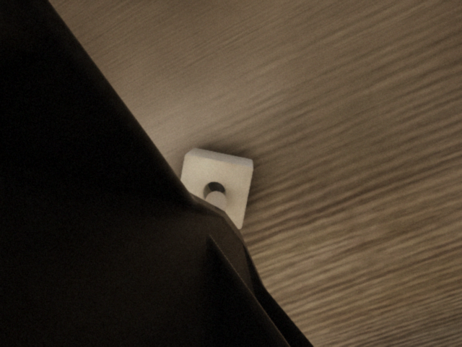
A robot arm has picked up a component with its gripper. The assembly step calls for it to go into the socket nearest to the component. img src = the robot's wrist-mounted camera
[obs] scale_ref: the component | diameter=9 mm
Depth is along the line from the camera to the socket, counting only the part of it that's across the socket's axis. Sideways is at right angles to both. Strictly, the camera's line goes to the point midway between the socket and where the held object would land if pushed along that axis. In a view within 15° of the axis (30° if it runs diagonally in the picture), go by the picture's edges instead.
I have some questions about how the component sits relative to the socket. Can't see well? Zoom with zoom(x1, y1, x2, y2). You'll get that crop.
zoom(160, 140, 260, 240)
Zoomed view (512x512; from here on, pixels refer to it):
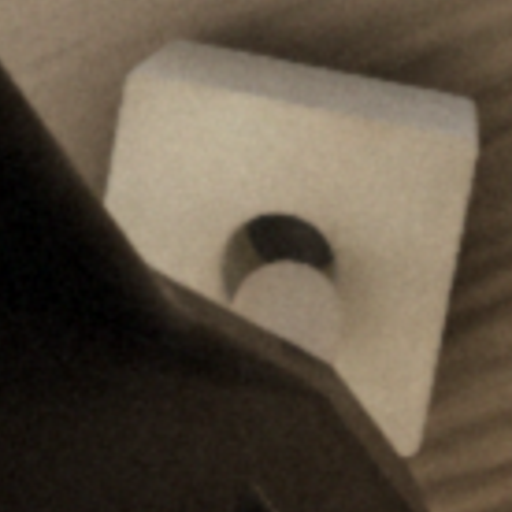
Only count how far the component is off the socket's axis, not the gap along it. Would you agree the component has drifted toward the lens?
No
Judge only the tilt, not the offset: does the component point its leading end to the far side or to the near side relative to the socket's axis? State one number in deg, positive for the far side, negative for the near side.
0
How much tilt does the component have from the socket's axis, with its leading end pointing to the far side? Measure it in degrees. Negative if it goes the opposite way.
0
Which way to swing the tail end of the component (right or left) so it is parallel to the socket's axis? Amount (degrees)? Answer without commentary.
1° left
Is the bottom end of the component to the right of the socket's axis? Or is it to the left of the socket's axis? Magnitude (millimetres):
2.1 mm right
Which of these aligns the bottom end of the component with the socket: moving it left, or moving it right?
Left
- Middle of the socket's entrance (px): (277, 270)
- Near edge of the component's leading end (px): (307, 263)
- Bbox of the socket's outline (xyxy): [220, 215, 334, 324]
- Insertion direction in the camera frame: [0.07, -0.25, 0.97]
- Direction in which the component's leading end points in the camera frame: [0.05, -0.26, 0.97]
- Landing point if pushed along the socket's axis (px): (291, 302)
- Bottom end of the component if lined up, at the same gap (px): (274, 279)
